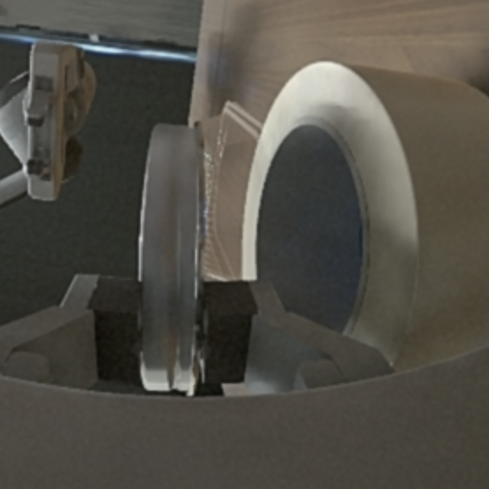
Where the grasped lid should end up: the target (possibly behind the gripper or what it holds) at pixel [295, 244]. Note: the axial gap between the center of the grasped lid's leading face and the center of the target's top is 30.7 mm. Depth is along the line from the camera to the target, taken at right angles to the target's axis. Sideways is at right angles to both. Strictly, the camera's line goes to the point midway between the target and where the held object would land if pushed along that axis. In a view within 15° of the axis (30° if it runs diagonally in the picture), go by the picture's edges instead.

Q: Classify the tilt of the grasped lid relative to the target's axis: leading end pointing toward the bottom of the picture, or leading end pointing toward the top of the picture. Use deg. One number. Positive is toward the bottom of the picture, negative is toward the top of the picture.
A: -1
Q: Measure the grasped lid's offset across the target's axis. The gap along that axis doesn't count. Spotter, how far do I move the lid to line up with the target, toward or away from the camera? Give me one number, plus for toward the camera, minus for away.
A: +5.8 mm
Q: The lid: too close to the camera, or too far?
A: Too far
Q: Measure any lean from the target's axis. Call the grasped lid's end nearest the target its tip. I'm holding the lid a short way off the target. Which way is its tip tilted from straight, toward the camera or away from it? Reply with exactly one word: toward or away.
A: toward
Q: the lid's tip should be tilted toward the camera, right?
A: no
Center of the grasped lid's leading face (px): [195, 258]
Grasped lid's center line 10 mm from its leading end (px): [163, 257]
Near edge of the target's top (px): [416, 230]
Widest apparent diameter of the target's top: 366 px
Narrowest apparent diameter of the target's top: 172 px
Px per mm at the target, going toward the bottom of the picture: 3.1
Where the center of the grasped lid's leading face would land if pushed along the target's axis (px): [287, 258]
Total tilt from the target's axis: 8 deg
